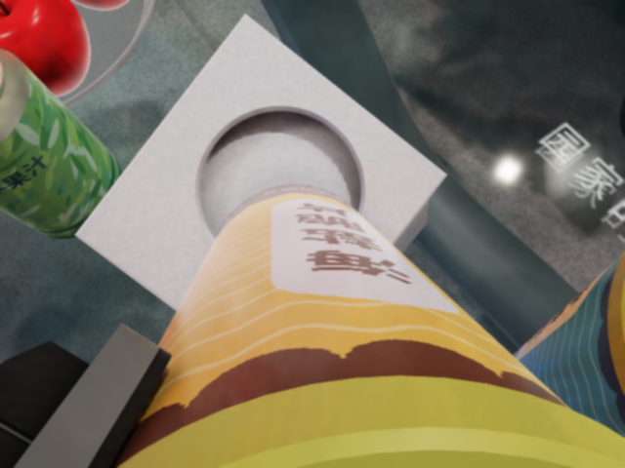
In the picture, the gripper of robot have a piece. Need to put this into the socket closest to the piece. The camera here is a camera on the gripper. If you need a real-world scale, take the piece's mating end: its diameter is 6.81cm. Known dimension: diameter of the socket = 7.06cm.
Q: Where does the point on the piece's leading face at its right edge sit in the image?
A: (376, 265)
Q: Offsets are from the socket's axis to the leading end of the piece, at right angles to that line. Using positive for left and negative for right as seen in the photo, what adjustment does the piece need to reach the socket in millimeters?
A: +5.6 mm
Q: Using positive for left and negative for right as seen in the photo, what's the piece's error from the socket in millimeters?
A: -5.6 mm
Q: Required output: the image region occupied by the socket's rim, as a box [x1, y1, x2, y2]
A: [195, 106, 364, 275]
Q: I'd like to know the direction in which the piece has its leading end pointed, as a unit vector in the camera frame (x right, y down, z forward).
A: [-0.07, -0.17, 0.98]
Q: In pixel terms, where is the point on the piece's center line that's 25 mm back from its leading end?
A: (297, 282)
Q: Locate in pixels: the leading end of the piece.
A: (294, 266)
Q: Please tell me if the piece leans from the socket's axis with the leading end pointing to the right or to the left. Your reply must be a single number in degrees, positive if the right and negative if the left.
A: -1
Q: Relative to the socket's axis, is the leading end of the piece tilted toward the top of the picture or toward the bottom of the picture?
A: up
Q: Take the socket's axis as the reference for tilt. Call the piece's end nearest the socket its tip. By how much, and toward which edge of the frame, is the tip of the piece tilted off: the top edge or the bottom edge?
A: 7° toward the top edge
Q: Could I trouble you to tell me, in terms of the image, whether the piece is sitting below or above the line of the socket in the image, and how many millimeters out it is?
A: Below, 30.8 mm
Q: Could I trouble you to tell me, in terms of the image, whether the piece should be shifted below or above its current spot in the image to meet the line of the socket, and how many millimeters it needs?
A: Above, 30.8 mm
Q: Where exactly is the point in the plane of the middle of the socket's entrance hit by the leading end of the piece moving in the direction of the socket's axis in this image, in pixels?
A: (294, 265)
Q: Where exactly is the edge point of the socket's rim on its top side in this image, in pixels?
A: (280, 105)
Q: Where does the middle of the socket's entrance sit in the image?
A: (280, 191)
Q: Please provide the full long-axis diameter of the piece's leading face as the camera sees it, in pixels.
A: 166
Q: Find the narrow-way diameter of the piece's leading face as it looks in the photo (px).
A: 160
